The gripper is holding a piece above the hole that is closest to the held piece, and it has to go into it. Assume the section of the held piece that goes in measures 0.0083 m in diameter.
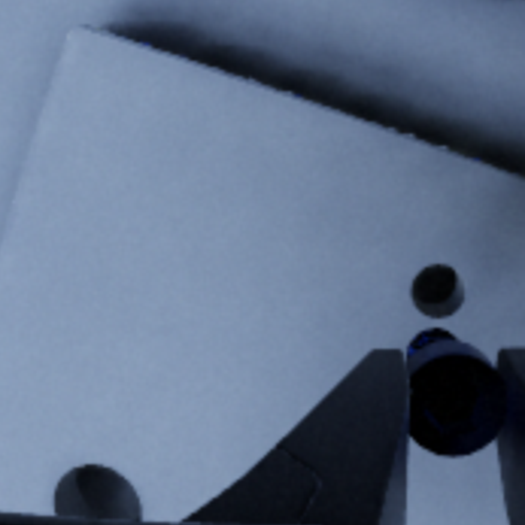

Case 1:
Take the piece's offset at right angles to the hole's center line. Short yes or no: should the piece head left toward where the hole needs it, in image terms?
No

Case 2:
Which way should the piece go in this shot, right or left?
It should go right.

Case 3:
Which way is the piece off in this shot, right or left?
It's off to the left.

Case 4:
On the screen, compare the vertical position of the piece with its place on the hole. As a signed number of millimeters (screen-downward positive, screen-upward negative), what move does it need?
-6.9 mm

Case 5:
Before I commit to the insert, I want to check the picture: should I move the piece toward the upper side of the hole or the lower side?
Move it toward the upper side in the picture.

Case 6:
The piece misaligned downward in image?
Yes
